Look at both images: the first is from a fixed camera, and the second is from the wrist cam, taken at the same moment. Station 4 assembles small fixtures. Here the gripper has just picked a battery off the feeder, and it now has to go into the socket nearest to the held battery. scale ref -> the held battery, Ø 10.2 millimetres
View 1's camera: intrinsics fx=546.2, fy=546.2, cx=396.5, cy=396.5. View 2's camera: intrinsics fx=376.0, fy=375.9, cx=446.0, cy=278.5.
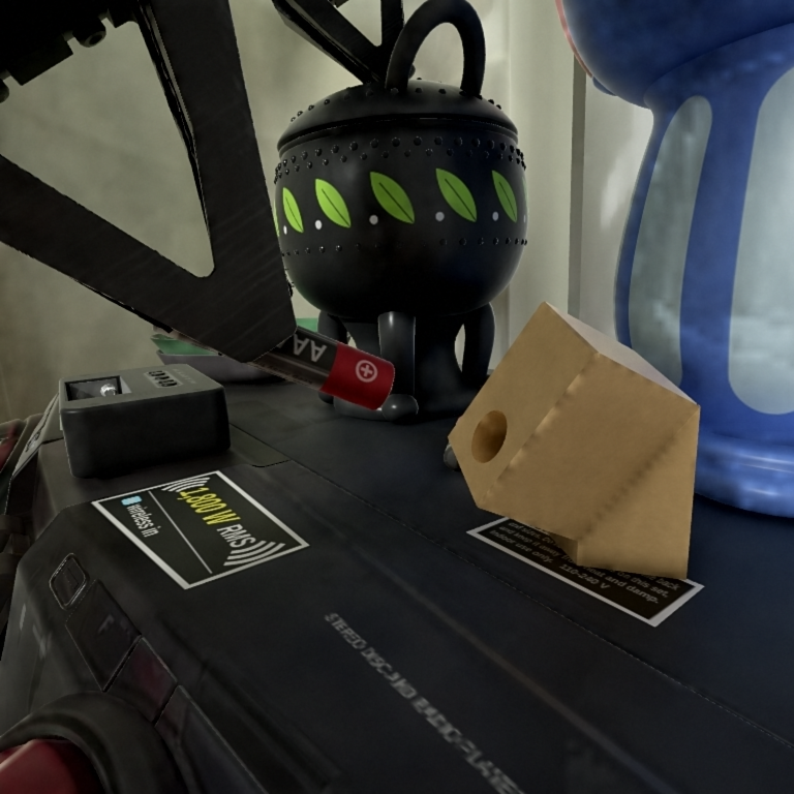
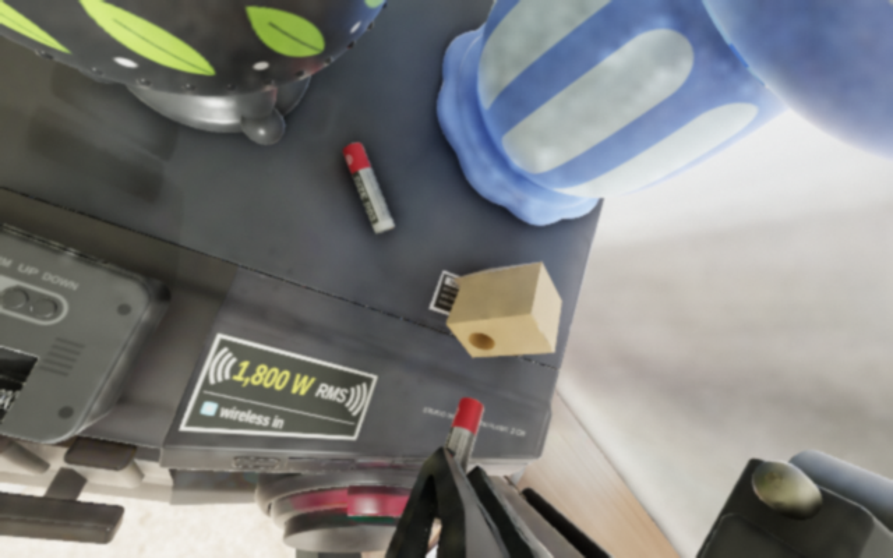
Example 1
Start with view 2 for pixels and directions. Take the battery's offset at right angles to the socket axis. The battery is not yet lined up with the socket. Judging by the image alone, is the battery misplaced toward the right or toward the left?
Toward the right
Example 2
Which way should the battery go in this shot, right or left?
It should go left.
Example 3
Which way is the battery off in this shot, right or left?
It's off to the right.
